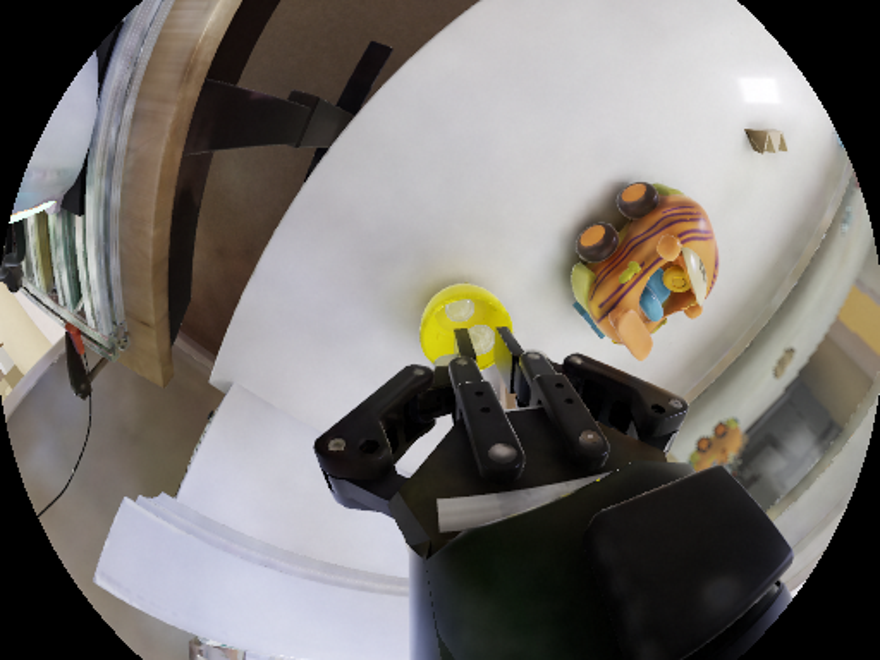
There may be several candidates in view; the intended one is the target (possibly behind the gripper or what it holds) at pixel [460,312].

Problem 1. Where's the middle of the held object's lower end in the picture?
[478, 337]
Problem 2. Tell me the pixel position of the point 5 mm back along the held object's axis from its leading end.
[479, 342]
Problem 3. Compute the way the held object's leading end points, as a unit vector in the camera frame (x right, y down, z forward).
[-0.07, -0.58, 0.81]
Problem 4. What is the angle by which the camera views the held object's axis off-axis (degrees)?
39
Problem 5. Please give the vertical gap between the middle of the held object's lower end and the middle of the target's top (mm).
33.8
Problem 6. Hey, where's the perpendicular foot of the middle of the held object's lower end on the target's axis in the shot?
[468, 341]
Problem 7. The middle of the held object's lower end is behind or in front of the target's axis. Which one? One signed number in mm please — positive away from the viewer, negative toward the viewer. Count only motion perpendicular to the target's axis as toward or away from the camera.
-0.5
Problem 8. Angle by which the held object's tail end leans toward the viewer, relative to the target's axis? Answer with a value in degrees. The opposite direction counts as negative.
-3
